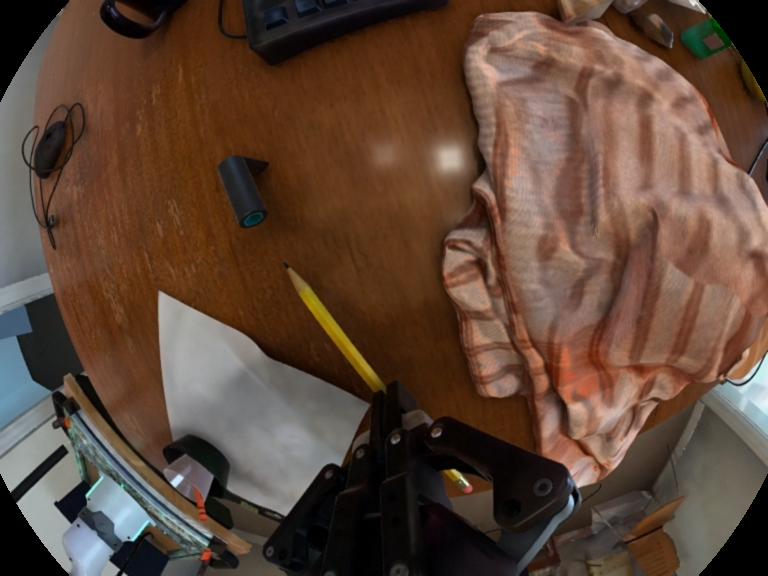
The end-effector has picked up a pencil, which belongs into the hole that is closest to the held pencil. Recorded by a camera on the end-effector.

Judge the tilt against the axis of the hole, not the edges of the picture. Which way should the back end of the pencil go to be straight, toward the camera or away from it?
Toward the camera, by 6°.
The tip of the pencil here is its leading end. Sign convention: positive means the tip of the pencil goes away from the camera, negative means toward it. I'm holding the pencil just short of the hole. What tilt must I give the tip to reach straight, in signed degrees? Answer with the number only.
6
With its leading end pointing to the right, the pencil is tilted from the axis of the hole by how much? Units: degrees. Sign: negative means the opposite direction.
-8
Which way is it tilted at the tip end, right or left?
left
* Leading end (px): (283, 261)
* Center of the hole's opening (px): (253, 219)
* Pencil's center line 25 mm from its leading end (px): (311, 300)
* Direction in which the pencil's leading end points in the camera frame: [-0.58, -0.81, -0.08]
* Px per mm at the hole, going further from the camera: 0.8
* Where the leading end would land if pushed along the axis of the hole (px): (262, 216)
